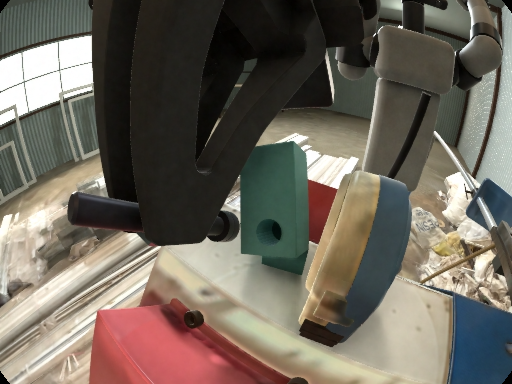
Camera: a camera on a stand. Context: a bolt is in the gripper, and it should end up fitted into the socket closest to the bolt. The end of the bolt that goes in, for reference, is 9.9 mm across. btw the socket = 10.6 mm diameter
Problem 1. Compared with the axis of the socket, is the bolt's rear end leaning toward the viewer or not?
Yes
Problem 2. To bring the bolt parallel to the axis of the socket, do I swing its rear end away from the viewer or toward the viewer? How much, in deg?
2 deg away
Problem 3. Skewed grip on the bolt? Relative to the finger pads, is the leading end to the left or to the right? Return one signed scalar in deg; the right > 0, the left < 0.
0
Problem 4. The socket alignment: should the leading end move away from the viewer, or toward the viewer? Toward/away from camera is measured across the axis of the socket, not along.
Toward
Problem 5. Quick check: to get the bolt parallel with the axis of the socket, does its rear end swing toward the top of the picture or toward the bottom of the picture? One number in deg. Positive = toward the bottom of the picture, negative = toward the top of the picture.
+5
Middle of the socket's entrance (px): [268, 232]
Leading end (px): [227, 226]
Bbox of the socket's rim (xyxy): [256, 218, 281, 246]
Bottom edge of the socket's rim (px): [270, 246]
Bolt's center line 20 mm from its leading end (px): [183, 222]
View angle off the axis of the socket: 24 deg
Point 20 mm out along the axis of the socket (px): [242, 238]
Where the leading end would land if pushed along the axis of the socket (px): [253, 224]
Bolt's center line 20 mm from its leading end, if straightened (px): [182, 230]
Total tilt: 5 deg
